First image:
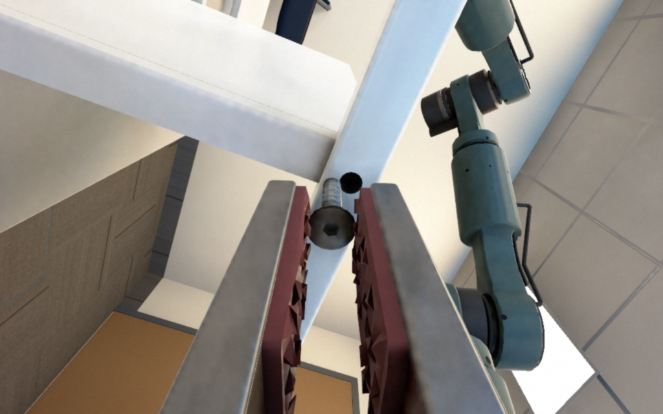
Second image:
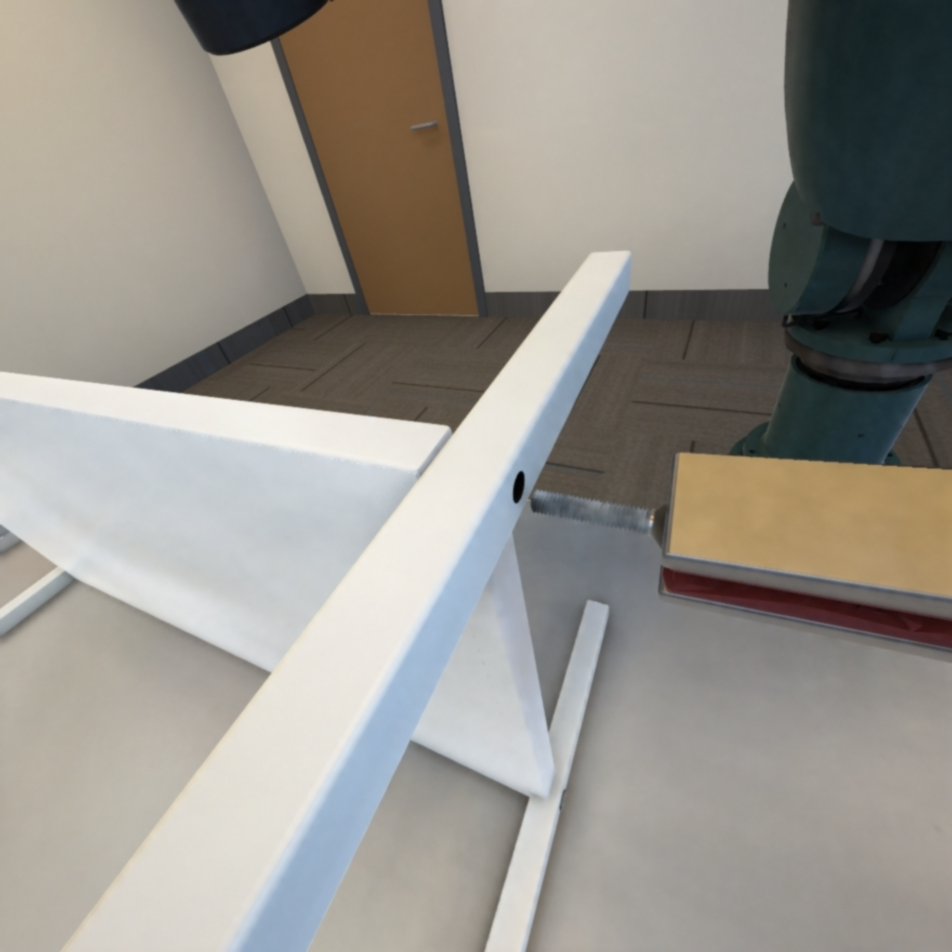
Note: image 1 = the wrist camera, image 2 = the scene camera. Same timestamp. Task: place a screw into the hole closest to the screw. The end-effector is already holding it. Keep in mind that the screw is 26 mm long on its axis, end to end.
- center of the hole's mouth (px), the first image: (350, 183)
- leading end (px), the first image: (331, 185)
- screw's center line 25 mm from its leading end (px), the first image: (331, 227)
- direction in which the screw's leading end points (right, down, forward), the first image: [0.01, -0.41, 0.91]
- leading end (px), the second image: (533, 500)
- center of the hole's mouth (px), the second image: (518, 487)
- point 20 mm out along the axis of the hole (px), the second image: (628, 506)
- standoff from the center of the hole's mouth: 1.9 mm
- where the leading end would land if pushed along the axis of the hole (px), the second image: (524, 498)
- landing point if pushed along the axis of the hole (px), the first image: (332, 182)

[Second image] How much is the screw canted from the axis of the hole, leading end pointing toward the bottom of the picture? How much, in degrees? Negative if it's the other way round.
0

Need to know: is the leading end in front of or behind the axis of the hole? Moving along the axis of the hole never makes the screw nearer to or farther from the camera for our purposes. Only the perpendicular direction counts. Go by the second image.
behind

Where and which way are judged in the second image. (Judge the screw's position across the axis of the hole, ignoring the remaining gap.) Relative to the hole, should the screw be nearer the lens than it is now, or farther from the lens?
Nearer

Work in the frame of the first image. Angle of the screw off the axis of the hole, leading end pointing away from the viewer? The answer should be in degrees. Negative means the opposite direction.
0
